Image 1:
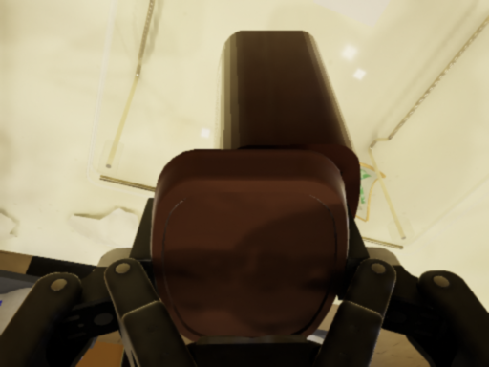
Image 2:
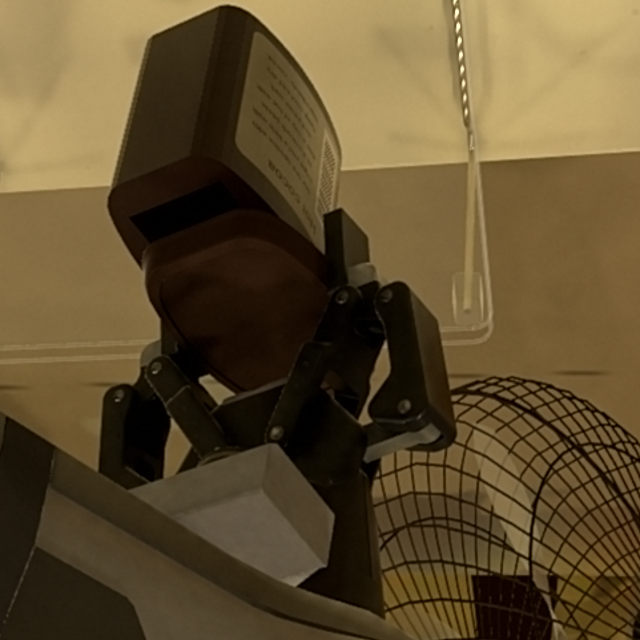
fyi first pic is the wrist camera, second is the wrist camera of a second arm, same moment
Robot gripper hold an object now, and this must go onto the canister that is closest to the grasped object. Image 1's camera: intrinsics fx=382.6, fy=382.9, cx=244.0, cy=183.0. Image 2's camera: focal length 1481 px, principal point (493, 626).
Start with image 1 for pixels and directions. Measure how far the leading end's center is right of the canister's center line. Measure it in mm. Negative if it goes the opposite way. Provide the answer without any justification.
-15.3
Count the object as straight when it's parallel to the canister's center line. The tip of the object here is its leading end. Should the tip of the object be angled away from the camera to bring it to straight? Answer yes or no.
no
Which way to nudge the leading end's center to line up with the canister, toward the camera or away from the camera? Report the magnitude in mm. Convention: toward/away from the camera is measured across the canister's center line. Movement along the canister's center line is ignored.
away, 13.3 mm
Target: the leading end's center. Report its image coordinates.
(248, 253)
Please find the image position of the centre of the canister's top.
(282, 223)
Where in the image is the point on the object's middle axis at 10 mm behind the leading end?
(248, 275)
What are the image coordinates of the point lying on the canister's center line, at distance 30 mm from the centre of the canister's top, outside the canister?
(290, 282)
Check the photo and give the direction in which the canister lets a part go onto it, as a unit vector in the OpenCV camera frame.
[-0.03, -0.71, 0.70]
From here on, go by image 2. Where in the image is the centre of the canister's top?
(220, 258)
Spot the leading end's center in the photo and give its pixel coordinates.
(265, 306)
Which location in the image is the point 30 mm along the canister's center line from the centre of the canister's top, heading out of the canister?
(211, 310)
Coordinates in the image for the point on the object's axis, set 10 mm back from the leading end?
(264, 326)
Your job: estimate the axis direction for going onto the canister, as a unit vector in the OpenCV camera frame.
[0.01, -0.82, 0.58]
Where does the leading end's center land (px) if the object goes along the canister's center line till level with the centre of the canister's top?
(271, 265)
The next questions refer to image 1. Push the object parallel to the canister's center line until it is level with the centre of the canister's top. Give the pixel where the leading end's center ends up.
(246, 207)
